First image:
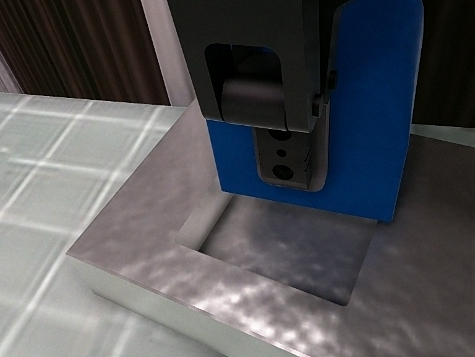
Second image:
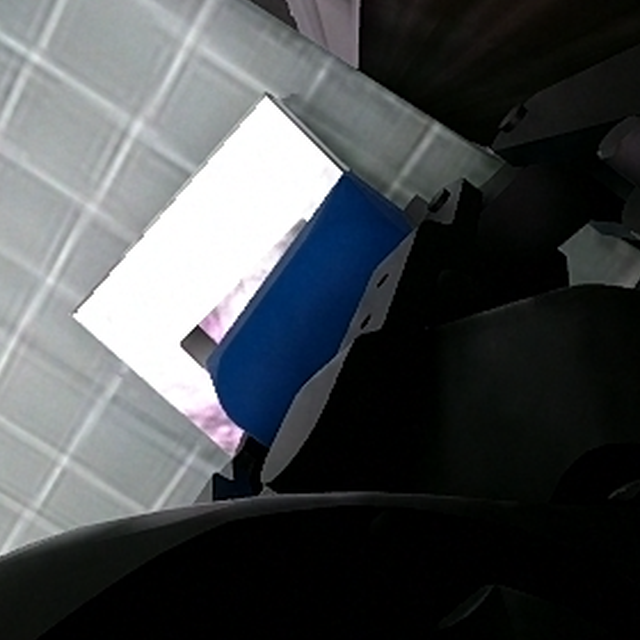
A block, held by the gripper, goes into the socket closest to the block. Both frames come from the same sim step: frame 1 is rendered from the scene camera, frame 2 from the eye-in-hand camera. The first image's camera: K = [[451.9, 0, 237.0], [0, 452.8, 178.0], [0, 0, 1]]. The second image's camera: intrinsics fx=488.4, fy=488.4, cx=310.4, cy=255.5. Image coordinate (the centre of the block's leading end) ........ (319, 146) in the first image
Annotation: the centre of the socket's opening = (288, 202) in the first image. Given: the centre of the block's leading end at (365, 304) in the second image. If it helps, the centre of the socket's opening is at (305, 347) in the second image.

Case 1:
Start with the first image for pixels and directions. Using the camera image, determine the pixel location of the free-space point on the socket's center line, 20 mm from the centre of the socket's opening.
(286, 166)

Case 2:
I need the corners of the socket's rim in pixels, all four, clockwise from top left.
(248, 128), (398, 165), (346, 307), (171, 241)

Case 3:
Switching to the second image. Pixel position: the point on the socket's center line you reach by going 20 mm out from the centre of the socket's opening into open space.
(299, 372)

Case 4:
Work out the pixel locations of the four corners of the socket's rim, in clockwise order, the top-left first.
(302, 215), (440, 348), (308, 464), (177, 345)

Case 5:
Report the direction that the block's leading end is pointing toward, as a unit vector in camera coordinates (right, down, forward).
[0.09, -0.21, 0.97]

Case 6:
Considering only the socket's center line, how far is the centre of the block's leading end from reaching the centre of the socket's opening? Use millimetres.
5.5 mm

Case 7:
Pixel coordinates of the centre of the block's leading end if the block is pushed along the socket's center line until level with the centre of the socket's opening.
(365, 299)

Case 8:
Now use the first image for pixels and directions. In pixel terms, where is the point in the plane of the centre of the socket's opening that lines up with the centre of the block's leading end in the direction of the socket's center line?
(319, 156)

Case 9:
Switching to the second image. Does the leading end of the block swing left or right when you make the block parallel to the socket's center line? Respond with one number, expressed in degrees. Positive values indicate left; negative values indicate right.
0

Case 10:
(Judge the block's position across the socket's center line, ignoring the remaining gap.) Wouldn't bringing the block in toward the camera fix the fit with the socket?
No

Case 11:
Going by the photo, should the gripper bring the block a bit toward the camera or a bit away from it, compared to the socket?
A bit away from the camera, 20.0 mm.

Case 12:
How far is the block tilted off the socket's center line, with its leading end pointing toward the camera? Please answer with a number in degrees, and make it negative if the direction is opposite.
0

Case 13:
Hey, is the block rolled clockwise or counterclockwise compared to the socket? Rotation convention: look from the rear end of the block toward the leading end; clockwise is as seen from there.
counterclockwise

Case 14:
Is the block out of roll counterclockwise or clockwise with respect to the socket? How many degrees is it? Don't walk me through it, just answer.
counterclockwise, 8 deg

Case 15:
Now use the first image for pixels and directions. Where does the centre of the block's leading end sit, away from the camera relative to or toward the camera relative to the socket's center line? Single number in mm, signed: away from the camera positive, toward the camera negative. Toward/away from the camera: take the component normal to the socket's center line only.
24.5

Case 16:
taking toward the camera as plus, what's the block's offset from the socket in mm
-24.5 mm
